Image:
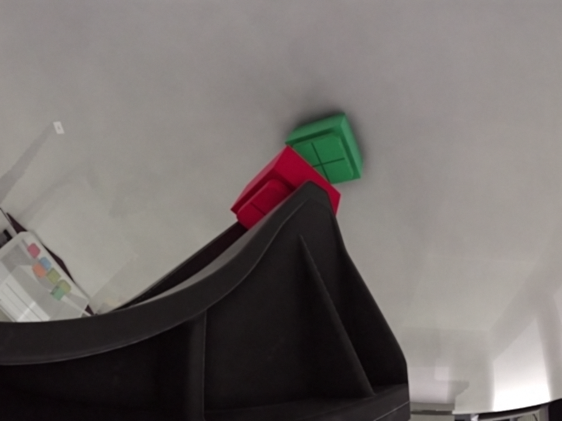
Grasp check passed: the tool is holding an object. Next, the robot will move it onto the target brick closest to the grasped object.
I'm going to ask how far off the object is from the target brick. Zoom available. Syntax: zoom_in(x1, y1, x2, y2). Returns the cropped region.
zoom_in(200, 90, 360, 250)
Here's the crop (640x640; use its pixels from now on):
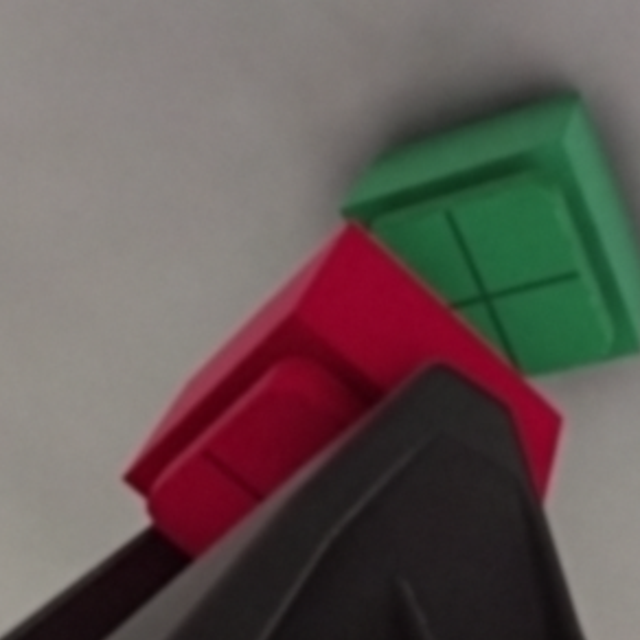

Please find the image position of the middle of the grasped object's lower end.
(367, 398)

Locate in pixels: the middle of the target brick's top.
(485, 298)

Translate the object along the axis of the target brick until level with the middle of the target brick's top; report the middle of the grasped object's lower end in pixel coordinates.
(418, 294)

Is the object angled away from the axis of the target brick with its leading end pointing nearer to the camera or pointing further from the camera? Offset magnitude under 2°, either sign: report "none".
none

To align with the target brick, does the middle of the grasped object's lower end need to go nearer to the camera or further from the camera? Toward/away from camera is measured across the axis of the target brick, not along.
Nearer

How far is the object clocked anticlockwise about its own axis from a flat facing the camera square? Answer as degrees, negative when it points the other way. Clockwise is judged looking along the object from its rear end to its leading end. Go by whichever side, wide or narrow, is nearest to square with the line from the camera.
-20

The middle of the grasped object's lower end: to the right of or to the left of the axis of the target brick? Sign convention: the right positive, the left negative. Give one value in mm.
-8.2

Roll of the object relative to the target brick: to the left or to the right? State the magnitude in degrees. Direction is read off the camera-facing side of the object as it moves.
24° left

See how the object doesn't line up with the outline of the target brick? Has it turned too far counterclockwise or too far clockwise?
counterclockwise

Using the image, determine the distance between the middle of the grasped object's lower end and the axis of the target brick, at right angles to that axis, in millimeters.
9.0
